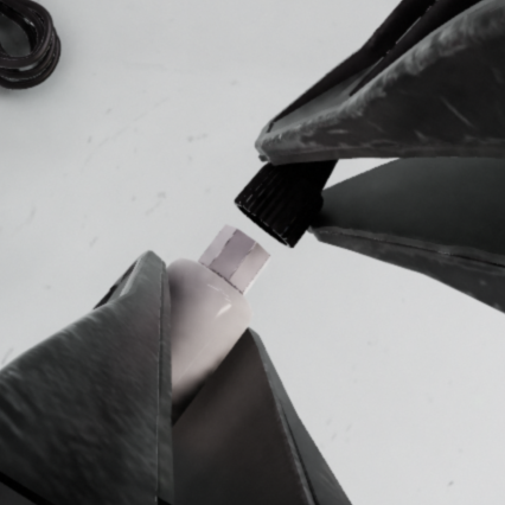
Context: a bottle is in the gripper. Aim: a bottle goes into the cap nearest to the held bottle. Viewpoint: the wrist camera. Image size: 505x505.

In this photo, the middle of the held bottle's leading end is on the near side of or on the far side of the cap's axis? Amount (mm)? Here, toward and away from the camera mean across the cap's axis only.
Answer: Hard to tell from this view: somewhere between 10.0 mm to the near side and 1.0 mm to the far side. A closer look or another angle would help.
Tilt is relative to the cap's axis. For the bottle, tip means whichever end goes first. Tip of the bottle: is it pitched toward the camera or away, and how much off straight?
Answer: Away, 7°
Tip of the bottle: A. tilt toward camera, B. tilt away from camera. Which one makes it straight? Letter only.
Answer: A
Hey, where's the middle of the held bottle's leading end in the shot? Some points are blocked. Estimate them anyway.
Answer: [248, 242]
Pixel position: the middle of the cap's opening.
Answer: [262, 225]
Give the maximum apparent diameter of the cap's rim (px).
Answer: 64
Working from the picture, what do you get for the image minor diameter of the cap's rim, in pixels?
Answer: 6
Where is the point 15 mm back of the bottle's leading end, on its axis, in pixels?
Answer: [203, 301]
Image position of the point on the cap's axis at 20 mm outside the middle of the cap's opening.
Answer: [202, 300]
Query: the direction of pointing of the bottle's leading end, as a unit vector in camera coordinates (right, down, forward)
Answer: [0.60, -0.80, 0.09]
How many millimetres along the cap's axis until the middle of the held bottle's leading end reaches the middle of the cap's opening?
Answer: 4.9 mm
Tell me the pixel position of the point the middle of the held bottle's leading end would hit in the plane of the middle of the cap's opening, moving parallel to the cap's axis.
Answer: [263, 223]
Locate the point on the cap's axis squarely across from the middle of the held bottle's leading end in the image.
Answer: [248, 243]
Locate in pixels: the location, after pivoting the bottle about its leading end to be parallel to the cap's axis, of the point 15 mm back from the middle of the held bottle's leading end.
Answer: [202, 300]
